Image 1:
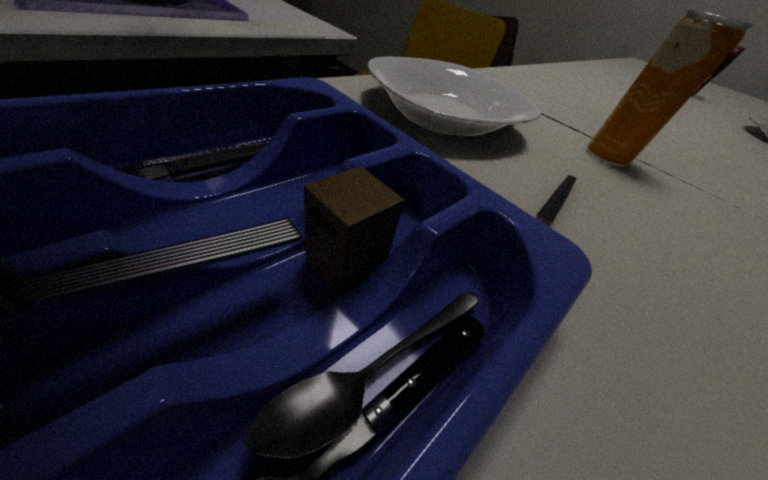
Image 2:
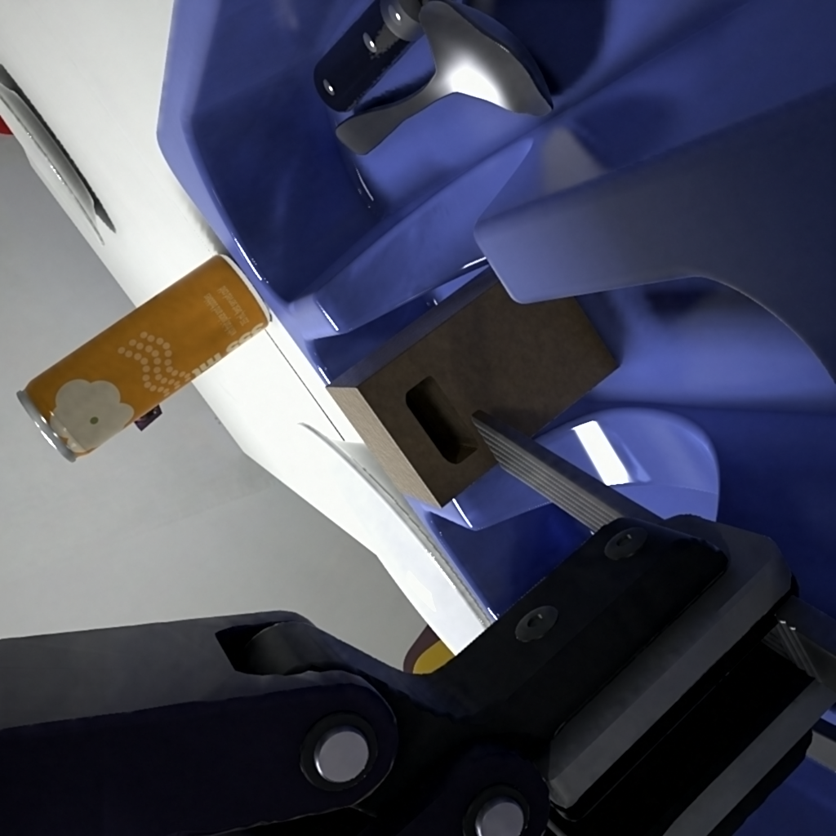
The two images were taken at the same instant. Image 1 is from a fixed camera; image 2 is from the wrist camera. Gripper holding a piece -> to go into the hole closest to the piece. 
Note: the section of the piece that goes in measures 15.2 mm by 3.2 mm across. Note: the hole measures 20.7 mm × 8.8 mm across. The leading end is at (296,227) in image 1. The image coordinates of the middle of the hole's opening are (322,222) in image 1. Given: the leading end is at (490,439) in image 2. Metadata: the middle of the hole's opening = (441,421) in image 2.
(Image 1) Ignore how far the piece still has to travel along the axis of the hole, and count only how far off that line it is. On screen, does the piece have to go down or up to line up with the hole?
Down
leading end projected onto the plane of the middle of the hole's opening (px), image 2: (474,436)
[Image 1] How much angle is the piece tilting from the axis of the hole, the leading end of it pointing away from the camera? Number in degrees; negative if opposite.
1.6
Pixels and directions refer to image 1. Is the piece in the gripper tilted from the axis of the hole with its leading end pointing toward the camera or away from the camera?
away
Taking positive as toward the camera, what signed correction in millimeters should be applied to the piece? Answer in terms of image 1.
+8.4 mm
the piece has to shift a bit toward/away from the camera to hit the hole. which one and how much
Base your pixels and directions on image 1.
toward, 8.4 mm
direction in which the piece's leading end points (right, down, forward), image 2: [-0.24, -0.18, 0.96]
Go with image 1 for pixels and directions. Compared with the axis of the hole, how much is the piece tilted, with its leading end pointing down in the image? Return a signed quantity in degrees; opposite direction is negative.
8.3
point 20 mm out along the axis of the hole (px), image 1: (285,238)
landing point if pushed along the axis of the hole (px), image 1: (313,220)
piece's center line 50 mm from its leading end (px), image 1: (173,258)
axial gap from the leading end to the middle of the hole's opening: 9.9 mm
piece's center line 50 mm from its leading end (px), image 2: (581,497)
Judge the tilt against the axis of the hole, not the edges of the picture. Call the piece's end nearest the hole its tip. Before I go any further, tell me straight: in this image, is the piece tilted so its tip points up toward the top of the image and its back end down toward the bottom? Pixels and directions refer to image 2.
Yes
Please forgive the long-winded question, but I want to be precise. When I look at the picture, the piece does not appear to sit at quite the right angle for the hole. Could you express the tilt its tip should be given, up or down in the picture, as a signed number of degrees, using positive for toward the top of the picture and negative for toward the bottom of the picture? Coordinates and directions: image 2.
-8.4°
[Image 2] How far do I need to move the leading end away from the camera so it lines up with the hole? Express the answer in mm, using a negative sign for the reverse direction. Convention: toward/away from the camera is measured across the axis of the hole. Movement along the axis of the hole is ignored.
-8.5
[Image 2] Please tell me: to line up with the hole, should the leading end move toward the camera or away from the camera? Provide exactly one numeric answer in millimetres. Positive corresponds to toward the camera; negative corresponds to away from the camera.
8.5
